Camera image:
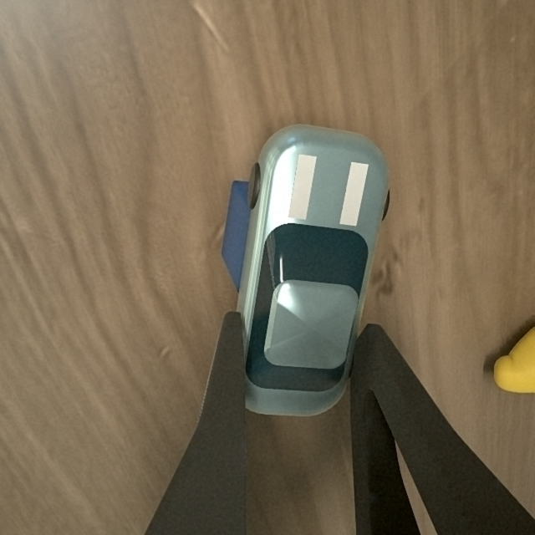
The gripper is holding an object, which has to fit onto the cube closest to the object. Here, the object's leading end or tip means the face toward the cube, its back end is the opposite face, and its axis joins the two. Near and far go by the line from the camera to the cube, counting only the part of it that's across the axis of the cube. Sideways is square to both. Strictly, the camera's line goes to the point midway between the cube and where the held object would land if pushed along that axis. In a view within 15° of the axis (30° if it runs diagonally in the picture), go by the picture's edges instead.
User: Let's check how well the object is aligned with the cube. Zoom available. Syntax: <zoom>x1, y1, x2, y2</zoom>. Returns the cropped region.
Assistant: <zoom>150, 110, 450, 410</zoom>
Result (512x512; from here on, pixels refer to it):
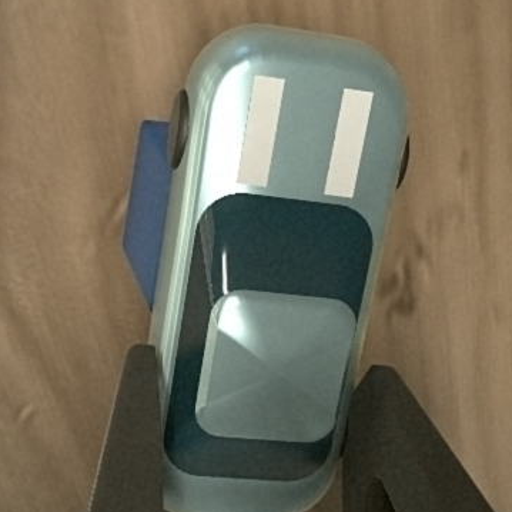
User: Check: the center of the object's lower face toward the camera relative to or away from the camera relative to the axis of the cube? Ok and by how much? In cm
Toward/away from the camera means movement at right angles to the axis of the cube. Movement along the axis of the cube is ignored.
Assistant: 0.0 cm
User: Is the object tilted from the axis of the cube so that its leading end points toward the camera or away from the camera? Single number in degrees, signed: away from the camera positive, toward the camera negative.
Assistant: 14
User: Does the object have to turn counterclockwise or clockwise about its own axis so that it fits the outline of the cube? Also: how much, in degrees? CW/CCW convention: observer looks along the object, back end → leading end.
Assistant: Counterclockwise, 1°
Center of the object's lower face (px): (253, 275)
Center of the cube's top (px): (237, 250)
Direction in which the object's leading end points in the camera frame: [-0.15, -0.28, 0.95]
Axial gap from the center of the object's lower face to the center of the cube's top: 0.8 cm
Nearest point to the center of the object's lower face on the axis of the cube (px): (254, 274)
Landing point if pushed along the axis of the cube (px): (236, 251)
